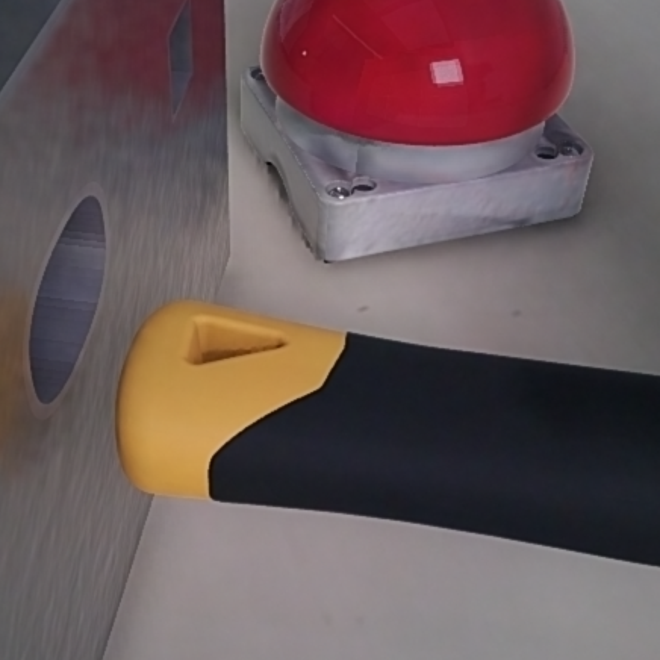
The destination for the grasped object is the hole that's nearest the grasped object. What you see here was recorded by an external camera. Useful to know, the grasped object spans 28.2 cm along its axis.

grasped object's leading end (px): [127, 388]
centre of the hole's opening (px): [71, 296]
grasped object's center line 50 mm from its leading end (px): [428, 429]
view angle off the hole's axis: 73°
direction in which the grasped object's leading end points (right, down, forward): [-0.98, -0.13, 0.16]
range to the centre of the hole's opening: 17.1 cm
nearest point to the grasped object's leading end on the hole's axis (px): [113, 301]
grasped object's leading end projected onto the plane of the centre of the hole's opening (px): [88, 383]
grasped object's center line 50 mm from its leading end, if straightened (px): [428, 428]
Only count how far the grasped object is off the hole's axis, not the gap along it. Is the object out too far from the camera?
Yes
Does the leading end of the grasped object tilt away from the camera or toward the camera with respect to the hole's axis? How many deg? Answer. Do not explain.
toward, 1°
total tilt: 1°
